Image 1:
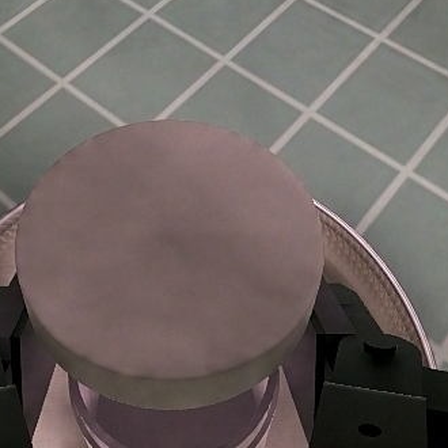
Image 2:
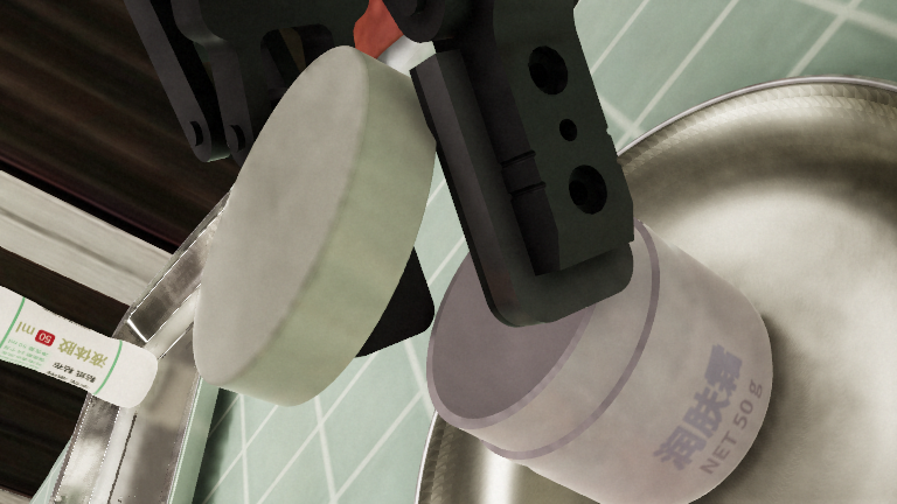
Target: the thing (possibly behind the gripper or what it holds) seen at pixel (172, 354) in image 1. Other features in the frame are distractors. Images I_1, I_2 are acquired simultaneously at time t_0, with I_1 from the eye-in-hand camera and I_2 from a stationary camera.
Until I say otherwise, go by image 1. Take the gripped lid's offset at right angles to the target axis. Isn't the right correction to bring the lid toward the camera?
Yes

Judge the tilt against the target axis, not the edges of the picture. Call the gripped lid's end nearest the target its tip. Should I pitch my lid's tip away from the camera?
Yes.
